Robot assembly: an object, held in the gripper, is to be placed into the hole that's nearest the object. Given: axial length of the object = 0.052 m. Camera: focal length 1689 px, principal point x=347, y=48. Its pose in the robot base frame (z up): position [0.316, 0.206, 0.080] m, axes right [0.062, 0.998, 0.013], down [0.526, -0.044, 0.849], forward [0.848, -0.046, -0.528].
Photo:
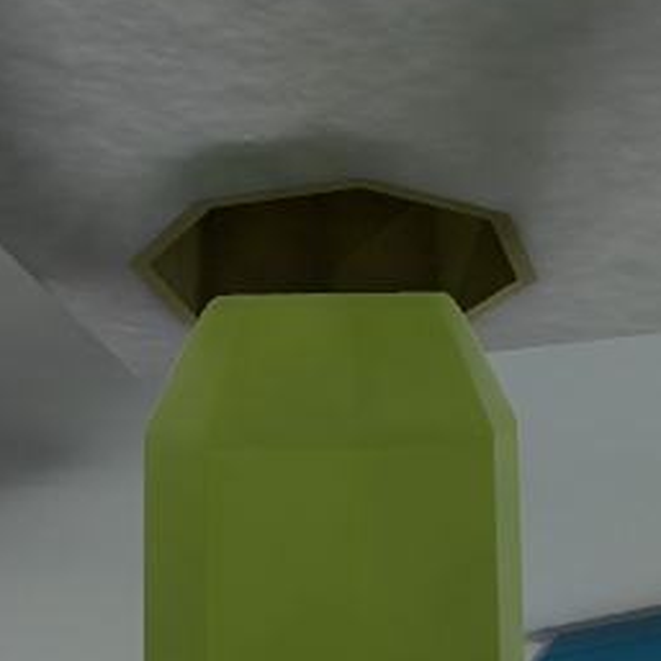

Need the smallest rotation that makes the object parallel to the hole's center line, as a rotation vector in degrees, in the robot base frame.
[-1, -24, 0]
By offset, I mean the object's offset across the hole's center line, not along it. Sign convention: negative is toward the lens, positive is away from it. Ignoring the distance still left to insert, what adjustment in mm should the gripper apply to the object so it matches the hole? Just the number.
6.5
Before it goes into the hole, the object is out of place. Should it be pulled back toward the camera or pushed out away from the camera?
Pushed out
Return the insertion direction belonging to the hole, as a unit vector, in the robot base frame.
[0.00, 0.00, -1.00]
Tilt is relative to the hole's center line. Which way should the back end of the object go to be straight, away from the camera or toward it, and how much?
Toward the camera, 23.5 degrees.
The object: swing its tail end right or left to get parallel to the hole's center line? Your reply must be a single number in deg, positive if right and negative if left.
-0.2
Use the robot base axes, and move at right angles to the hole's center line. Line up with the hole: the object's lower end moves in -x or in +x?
+x
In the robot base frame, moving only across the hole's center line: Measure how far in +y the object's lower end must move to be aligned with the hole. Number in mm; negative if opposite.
-0.2
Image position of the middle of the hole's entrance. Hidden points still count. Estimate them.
x=335, y=272
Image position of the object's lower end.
x=331, y=294
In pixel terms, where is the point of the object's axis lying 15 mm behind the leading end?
x=335, y=582
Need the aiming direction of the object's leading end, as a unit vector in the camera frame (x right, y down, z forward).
[-0.01, -0.99, 0.15]
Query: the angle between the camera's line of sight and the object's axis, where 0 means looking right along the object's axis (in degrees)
89.9°
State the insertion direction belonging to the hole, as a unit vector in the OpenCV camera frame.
[-0.01, -0.85, 0.53]
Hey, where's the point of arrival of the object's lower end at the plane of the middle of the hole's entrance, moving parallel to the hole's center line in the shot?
x=330, y=222
